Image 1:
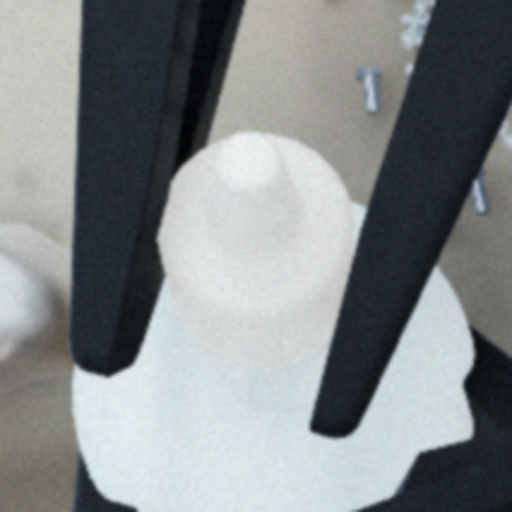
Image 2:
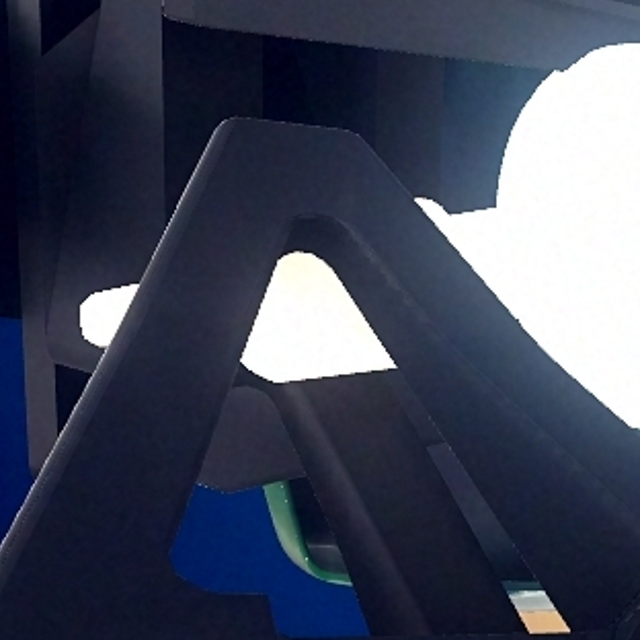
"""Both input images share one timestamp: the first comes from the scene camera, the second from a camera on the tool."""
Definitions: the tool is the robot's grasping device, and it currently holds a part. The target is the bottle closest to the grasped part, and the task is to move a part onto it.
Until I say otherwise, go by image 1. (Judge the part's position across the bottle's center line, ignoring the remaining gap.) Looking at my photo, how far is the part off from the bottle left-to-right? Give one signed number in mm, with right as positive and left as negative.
-1 mm
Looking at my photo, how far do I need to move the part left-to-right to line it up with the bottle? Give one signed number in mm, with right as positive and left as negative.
+1 mm
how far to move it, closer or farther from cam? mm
closer, 2 mm
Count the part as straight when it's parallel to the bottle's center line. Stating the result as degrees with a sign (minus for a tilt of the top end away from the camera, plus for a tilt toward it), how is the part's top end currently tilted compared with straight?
+6°
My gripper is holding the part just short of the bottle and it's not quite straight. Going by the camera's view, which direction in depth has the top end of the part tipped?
Toward the camera
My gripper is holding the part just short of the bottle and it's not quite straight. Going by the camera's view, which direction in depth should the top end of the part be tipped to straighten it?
Away from the camera
